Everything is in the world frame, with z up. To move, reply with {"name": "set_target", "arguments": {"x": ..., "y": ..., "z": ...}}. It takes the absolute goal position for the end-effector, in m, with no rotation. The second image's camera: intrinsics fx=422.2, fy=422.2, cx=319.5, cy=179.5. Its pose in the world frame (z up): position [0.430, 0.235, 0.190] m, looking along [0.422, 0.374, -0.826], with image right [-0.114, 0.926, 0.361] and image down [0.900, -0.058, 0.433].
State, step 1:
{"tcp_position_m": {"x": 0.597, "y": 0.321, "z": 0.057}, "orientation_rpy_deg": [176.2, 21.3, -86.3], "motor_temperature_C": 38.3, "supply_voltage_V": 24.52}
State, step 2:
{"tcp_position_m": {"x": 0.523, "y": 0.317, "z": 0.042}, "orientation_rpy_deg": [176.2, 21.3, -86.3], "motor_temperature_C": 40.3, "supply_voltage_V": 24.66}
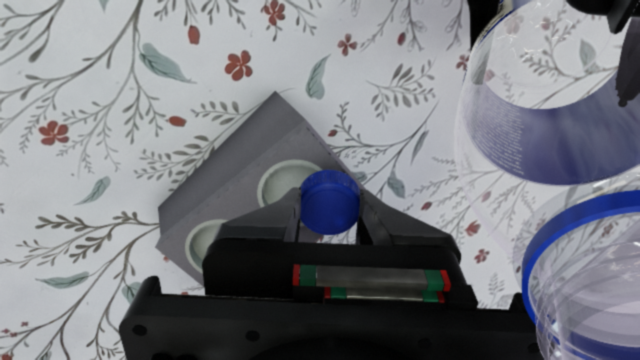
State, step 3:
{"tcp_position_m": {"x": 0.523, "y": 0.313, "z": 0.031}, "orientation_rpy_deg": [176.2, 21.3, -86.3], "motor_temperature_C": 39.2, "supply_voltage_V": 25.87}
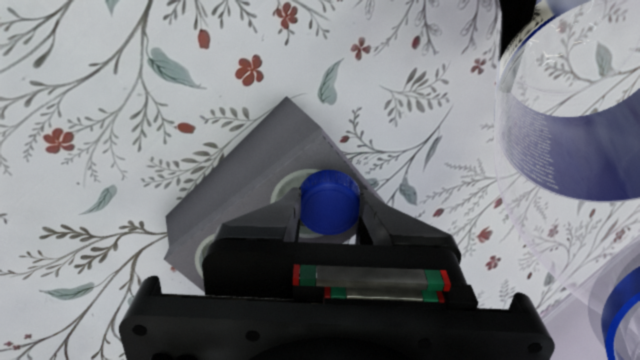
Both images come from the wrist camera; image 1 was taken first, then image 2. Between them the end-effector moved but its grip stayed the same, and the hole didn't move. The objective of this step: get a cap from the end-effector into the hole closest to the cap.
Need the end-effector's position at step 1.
{"x": 0.597, "y": 0.321, "z": 0.057}

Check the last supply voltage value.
25.87 V

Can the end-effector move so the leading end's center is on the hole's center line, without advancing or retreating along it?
{"name": "set_target", "arguments": {"x": 0.530, "y": 0.305, "z": 0.028}}
